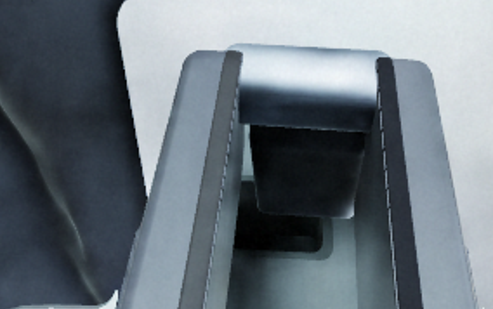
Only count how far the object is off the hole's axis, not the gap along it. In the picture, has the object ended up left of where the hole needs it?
No

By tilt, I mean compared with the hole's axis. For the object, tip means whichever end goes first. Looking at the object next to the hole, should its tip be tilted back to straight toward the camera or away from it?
Its tip should be tilted back toward the camera.

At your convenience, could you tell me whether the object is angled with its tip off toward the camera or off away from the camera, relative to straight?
Away

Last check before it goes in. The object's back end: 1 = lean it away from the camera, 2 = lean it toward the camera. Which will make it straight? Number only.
1

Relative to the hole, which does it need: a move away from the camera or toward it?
toward
